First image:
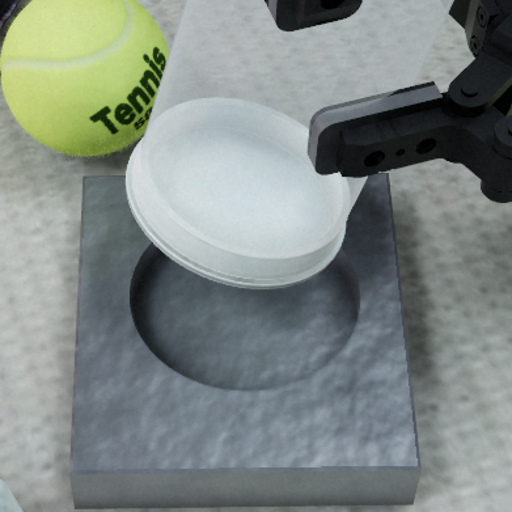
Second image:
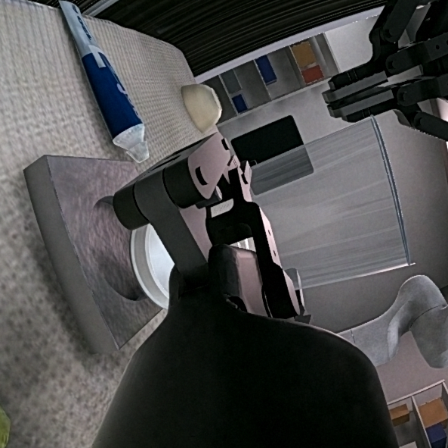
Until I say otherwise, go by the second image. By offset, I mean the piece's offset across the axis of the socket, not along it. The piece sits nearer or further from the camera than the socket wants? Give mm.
Further, 4 mm.
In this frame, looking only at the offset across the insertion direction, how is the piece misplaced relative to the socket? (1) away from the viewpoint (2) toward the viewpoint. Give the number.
1
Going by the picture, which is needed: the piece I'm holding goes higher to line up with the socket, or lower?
higher
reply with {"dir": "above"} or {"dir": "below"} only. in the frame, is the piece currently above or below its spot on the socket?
{"dir": "below"}
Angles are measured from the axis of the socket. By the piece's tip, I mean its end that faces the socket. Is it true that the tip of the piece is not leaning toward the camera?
Yes
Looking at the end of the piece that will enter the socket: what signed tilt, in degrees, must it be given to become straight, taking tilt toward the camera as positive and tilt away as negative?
15°
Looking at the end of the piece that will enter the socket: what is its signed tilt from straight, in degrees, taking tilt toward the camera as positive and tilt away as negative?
-15°
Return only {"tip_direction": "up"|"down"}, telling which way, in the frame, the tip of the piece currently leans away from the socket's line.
{"tip_direction": "up"}
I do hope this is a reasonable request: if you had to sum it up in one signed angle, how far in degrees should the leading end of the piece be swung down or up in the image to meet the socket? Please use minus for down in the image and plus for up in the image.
-4°
